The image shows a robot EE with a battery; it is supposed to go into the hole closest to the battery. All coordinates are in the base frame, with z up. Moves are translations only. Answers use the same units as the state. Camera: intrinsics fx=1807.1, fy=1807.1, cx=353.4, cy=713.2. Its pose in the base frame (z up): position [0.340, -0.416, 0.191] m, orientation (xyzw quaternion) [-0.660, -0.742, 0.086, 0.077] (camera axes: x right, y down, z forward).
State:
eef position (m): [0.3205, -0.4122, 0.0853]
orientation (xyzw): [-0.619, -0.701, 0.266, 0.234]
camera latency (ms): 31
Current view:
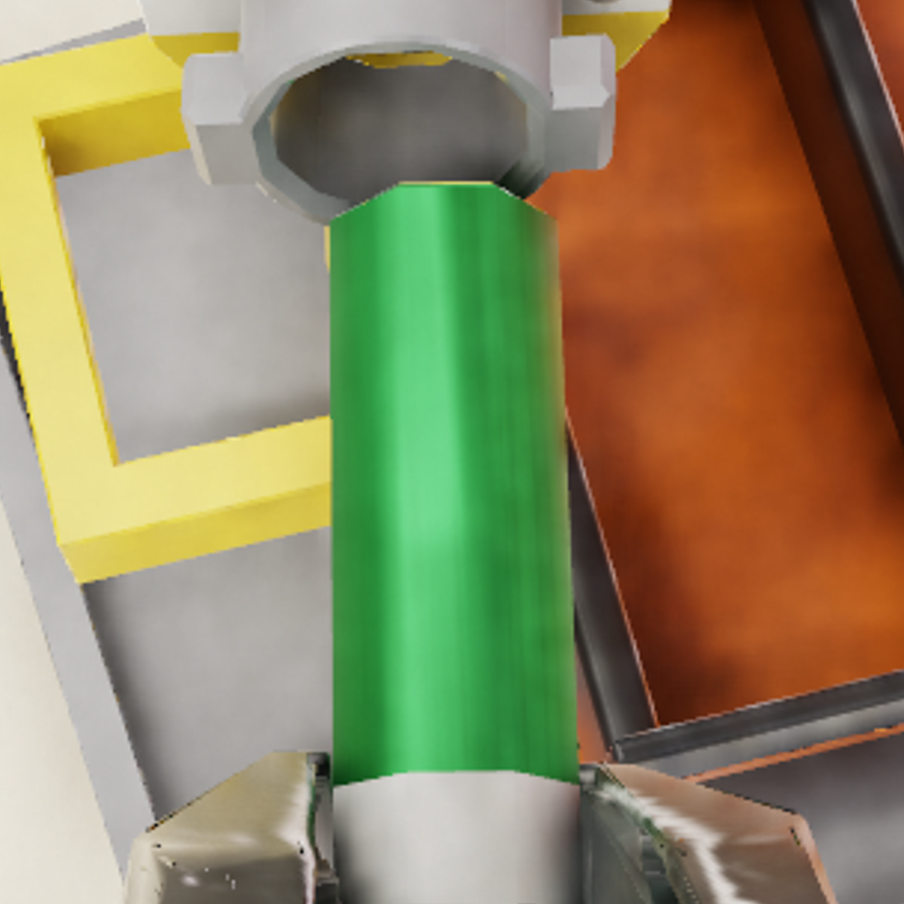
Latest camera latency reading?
31 ms
